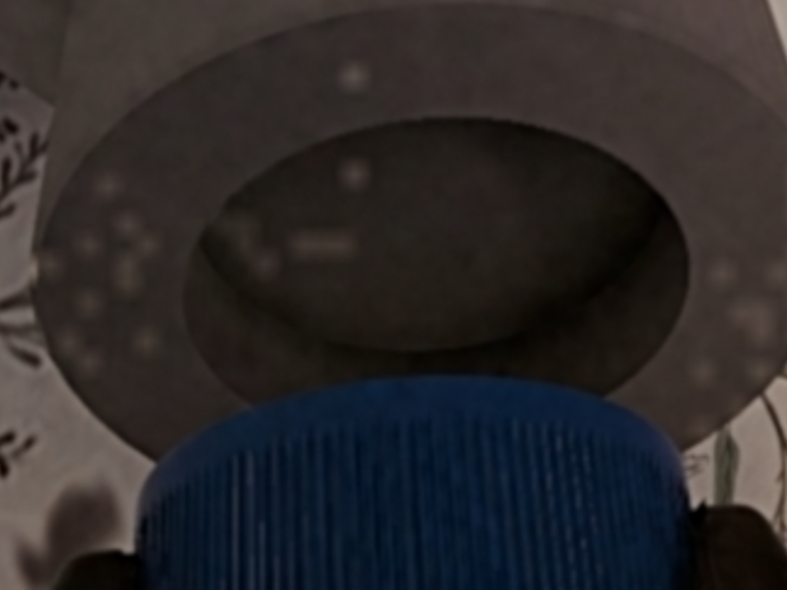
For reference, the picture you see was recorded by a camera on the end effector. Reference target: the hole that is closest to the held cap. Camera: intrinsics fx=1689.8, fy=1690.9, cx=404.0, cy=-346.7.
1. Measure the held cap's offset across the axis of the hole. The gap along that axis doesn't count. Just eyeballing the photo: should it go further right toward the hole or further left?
It should go further right.
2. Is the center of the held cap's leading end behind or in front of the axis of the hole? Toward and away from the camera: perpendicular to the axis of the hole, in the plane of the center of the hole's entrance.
In front
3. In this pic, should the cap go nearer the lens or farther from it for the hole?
Farther
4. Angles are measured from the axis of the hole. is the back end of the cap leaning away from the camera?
yes
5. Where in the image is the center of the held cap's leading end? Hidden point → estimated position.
(412, 502)
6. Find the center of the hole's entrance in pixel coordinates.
(437, 295)
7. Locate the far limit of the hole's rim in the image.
(446, 447)
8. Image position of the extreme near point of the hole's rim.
(426, 117)
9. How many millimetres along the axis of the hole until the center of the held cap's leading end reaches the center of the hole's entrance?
15 mm
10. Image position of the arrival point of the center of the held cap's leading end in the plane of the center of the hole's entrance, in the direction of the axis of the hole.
(398, 277)
